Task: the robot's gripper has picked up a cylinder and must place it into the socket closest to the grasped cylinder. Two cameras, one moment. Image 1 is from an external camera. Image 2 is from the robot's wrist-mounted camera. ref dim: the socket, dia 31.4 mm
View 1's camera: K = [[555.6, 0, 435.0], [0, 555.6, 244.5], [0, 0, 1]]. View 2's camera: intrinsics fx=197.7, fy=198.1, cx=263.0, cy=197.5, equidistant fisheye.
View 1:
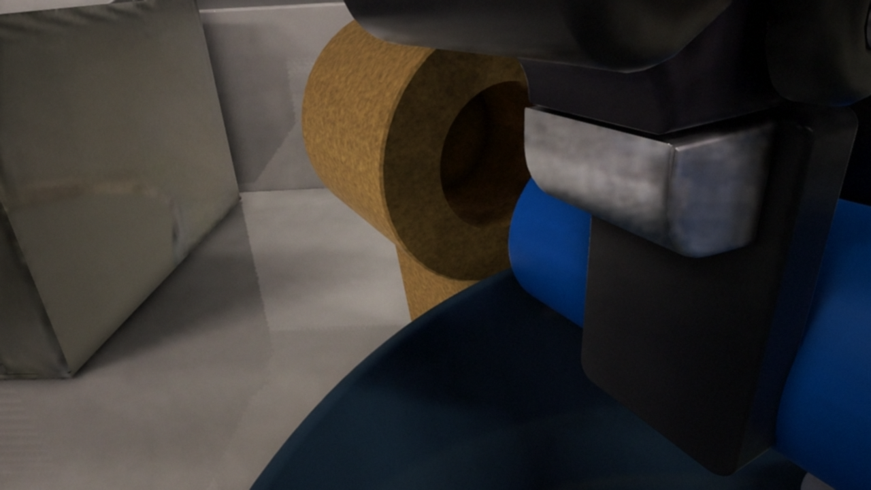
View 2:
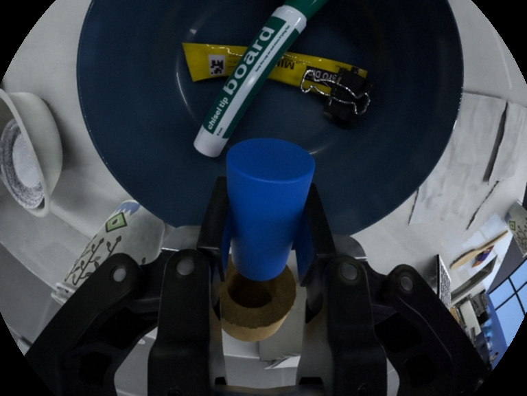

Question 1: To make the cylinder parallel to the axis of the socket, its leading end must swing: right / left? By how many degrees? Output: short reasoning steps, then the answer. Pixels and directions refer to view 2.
Leading end at (259, 256)
50 mm back along its center line: (268, 180)
If it were straight, that would be at (268, 178)
The difference has a component of 0.0 px left
At about 2.76 px/mm, that's 0.0 / 2.76 = 0.0 mm
Its tail end leans asin(0.0 / 50) = 0° that way
Final answer: 0 deg

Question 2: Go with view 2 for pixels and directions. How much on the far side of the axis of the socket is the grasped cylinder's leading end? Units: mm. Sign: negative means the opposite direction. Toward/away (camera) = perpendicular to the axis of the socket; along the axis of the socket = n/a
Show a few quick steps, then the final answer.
View 2: leading end at (259, 256), socket at (251, 284)
View 1: leading end at (574, 223), socket at (504, 158)
Let g be the gap along the axis, d the offset away from view 2's camera, and s the offset to the right in view 2
s ≈ 2.7 mm
In view 2 it looks 15.5 mm out along the axis: 0.44 g + 0.9 d - 0.02 s = 15.5
In view 1 it looks 15.6 mm out along the axis: 0.64 g + 0.32 d - 0.7 s = 15.6
Solving: g = 24.7 mm, d = 5.2 mm
Final answer: +5.2

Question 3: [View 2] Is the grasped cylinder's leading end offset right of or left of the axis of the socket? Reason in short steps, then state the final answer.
Leading end at (259, 256), socket at (251, 284)
Gap along the axis ≈ 24.8 mm
Pushed straight in, it lands at (256, 278)
Its miss has a component of 4.2 px right
Scale that way ≈ 1.59 px/mm
Offset = 4.2 / 1.59 = 2.6 mm
Final answer: Right

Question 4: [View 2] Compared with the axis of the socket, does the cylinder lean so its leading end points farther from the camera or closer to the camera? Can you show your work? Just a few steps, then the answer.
If it were straight, the cylinder would be seen about 34° from end-on
It's seen about 32° from end-on
Its tail end leans 34 - 32 = 2° closer to the camera, so its leading end points farther from the camera
Final answer: Farther
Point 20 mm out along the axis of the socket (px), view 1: (570, 184)
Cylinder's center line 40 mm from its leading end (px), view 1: (810, 324)
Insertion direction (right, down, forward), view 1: [-0.50, -0.36, 0.79]
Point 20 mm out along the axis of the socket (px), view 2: (253, 269)
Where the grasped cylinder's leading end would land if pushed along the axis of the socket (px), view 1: (493, 184)

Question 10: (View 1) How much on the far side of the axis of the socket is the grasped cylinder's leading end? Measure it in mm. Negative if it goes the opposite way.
0.0

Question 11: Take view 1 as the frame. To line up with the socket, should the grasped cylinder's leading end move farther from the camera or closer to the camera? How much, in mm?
0.0 mm

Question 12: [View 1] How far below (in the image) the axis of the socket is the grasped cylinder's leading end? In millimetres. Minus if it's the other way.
+5.9

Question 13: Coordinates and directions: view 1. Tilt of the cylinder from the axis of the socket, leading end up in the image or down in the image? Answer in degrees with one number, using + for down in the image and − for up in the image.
+2

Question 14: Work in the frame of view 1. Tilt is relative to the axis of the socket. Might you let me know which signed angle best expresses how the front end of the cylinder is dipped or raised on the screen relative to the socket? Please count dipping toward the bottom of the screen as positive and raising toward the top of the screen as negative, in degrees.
+2°
